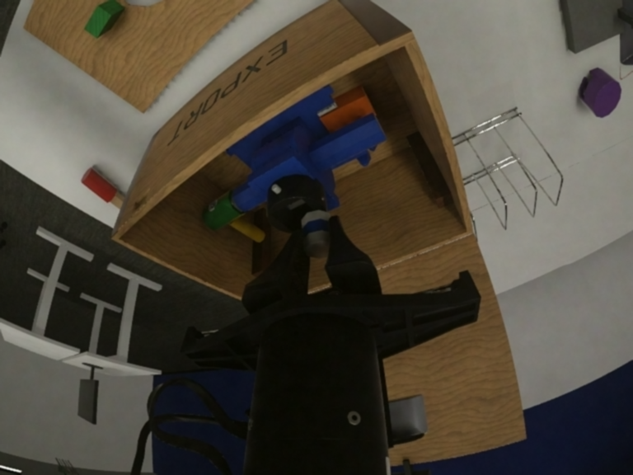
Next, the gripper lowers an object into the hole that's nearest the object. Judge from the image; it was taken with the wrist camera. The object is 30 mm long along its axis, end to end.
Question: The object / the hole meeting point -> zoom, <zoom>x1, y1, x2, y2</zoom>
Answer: <zoom>250, 150, 390, 290</zoom>
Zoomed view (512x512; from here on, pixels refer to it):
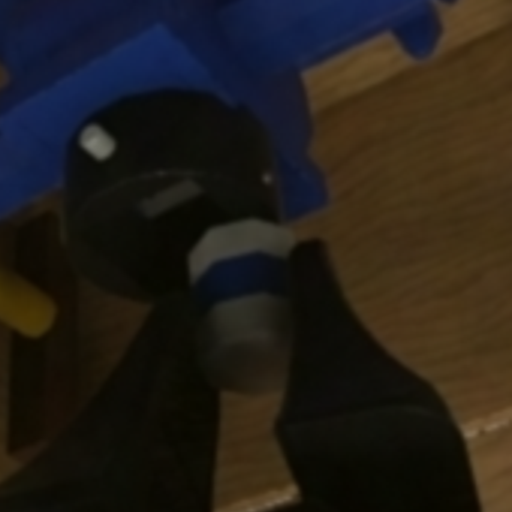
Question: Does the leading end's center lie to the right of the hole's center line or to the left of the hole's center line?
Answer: right
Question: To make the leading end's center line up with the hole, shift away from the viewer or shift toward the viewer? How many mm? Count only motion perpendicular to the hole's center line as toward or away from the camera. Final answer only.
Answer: 2.4 mm toward
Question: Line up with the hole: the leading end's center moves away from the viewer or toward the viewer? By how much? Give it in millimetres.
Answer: 2.4 mm toward
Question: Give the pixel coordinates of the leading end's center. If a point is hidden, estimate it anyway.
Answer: [245, 247]
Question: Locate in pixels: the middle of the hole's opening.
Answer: [173, 244]
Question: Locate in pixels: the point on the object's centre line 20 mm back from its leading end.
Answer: [254, 327]
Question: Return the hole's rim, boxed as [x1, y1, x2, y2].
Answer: [74, 177, 269, 301]
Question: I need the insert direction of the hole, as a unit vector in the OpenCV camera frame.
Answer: [-0.09, -0.83, 0.56]
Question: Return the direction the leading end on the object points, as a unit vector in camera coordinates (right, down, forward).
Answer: [-0.09, -0.82, 0.56]
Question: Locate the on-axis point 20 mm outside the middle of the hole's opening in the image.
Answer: [178, 324]
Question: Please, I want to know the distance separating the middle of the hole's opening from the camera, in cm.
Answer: 21.8 cm
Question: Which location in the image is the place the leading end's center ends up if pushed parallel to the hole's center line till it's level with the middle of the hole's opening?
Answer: [244, 245]
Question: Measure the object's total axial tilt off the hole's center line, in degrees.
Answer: 0
